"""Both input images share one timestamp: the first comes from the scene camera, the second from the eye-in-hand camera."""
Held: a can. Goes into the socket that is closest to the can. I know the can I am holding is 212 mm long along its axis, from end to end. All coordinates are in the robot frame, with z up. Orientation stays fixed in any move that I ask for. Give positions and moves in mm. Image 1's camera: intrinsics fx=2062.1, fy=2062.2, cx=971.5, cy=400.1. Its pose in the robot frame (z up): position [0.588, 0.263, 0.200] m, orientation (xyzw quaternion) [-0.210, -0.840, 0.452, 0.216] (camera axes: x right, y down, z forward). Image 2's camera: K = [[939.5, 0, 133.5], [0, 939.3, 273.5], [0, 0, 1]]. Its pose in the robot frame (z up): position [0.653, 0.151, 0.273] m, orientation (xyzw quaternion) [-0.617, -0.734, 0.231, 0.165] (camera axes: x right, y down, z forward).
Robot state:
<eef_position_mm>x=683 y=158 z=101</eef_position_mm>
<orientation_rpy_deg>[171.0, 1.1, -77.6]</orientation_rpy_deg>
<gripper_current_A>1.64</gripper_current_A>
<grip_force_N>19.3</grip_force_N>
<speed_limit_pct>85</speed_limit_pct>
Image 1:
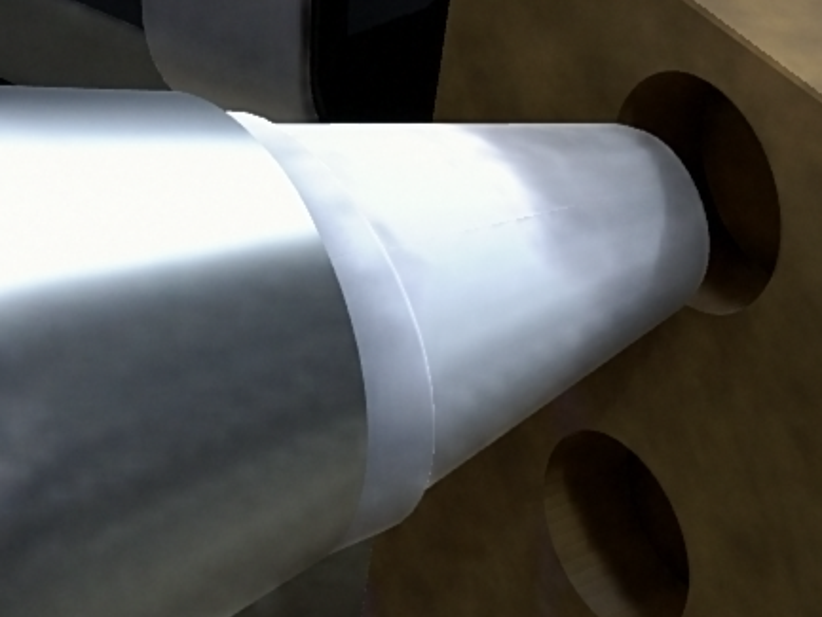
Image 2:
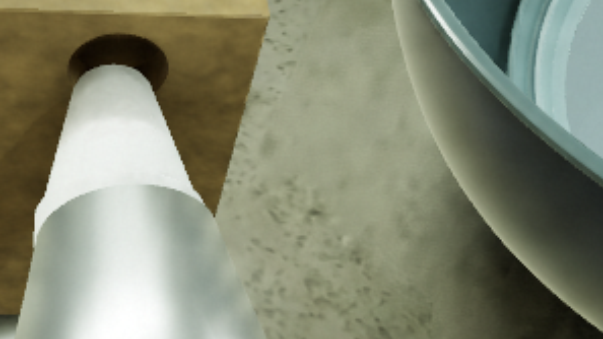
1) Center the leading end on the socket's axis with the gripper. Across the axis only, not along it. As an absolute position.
x=683 y=160 z=104

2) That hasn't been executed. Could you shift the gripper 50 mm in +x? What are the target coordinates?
x=733 y=158 z=101
